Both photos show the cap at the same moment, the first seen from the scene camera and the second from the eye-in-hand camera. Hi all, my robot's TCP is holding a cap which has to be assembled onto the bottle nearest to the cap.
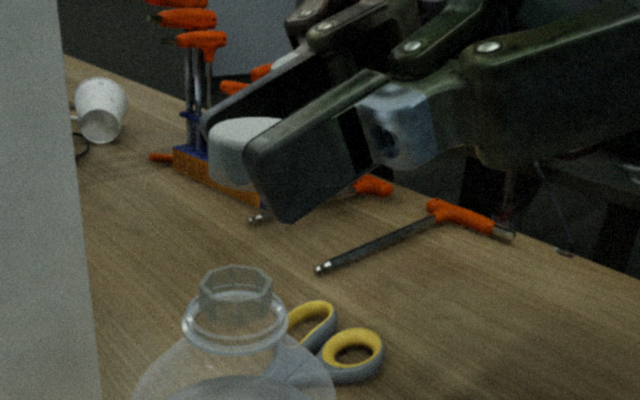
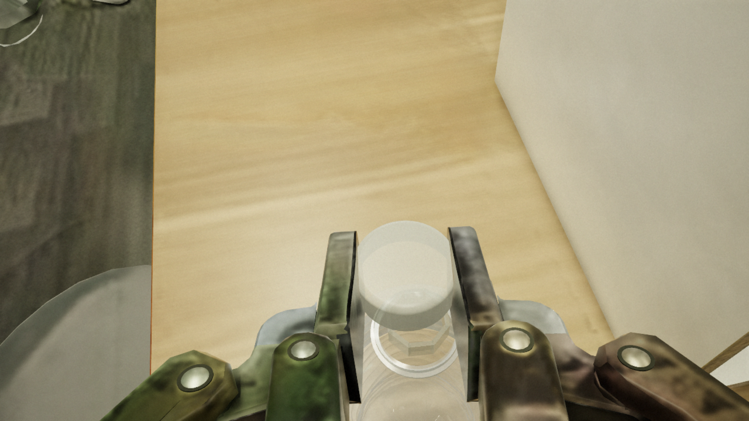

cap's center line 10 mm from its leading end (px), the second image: (404, 264)
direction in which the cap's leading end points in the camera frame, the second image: [0.07, 0.56, 0.82]
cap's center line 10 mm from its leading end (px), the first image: (260, 134)

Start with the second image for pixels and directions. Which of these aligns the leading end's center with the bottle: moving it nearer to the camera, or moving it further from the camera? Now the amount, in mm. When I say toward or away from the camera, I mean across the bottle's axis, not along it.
5.0 mm further
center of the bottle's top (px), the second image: (417, 316)
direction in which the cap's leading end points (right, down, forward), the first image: [-0.06, 0.92, 0.40]
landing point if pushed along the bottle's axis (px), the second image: (407, 332)

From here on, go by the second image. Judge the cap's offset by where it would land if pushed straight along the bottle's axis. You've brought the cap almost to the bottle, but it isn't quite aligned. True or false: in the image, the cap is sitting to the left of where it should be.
True

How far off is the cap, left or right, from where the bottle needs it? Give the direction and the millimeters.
3.0 mm left
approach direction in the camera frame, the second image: [0.06, 0.55, 0.83]
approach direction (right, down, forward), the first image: [-0.06, 0.92, 0.38]
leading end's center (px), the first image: (259, 172)
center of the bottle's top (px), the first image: (236, 282)
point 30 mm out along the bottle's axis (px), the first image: (236, 180)
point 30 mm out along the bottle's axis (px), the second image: (417, 271)
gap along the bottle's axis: 32.6 mm

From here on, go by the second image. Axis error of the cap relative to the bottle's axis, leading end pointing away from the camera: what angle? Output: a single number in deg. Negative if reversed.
-1
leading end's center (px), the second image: (405, 284)
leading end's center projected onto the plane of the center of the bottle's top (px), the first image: (257, 283)
